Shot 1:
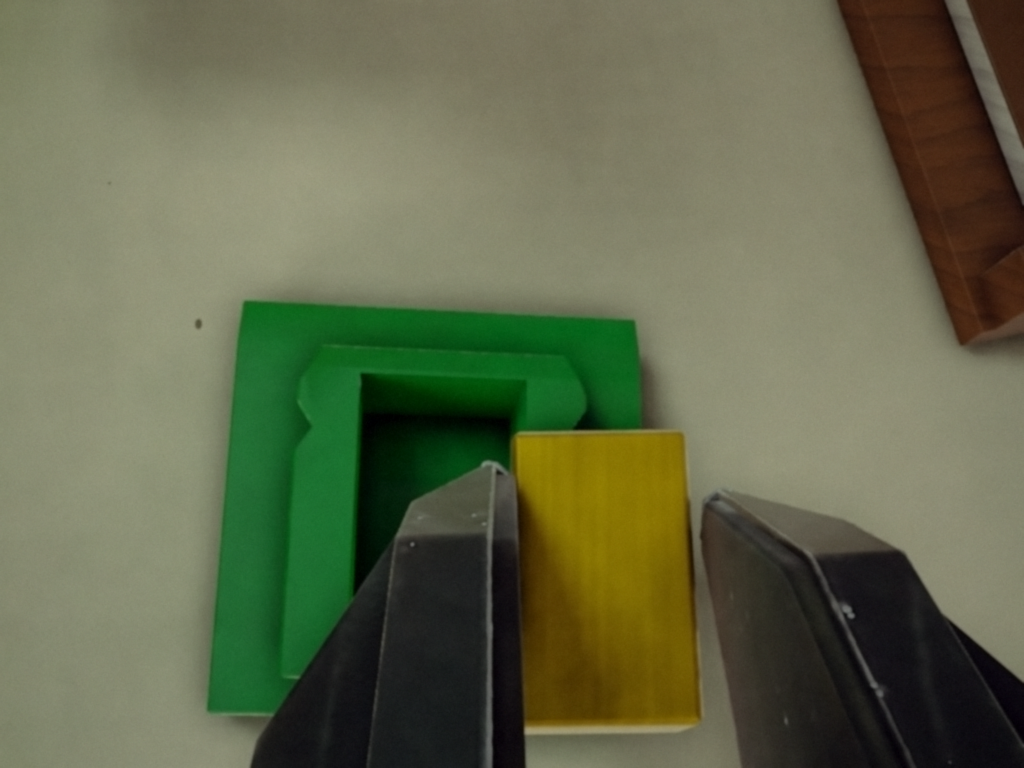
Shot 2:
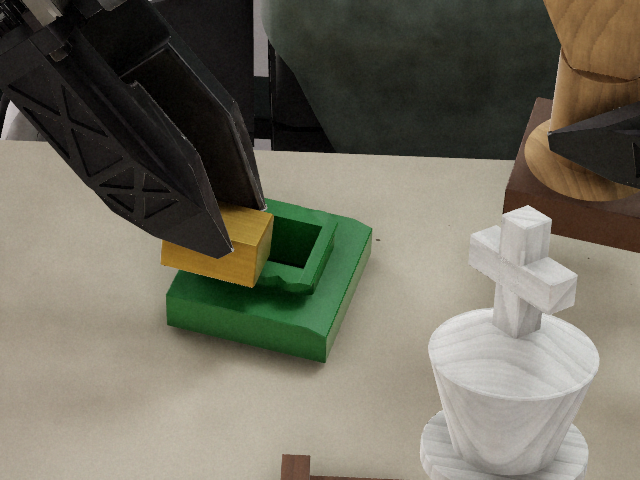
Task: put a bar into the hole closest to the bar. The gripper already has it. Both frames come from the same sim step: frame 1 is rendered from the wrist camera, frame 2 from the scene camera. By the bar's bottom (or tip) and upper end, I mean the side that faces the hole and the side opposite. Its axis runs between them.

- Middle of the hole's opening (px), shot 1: [440, 506]
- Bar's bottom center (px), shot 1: [595, 596]
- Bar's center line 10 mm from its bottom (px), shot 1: [601, 579]
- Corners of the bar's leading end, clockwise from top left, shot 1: [512, 469], [669, 466], [684, 732], [515, 734]
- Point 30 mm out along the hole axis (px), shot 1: [459, 437]
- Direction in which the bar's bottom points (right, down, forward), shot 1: [0.01, 0.32, 0.95]
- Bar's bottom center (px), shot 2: [215, 260]
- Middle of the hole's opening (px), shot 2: [264, 236]
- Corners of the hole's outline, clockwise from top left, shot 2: [226, 204], [323, 226], [303, 269], [205, 246]
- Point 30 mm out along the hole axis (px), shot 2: [265, 152]
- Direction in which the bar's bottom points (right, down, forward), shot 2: [-0.10, 0.79, 0.61]
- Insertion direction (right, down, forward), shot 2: [-0.03, 0.72, 0.69]
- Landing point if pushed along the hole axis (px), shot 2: [215, 267]
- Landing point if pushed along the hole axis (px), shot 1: [591, 598]

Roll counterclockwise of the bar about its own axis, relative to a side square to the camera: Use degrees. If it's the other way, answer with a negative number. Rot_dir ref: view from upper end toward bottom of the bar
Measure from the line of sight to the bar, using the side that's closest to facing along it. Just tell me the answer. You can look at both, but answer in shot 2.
-14.2

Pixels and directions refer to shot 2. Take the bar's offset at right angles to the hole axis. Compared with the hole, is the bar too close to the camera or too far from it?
Too close

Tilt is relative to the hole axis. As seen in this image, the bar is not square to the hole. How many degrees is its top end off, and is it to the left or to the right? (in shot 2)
4.4 degrees, to the right

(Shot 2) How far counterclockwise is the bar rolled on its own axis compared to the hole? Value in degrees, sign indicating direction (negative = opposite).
1.4

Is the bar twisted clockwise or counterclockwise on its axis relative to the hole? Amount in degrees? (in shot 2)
Counterclockwise, 1.4°
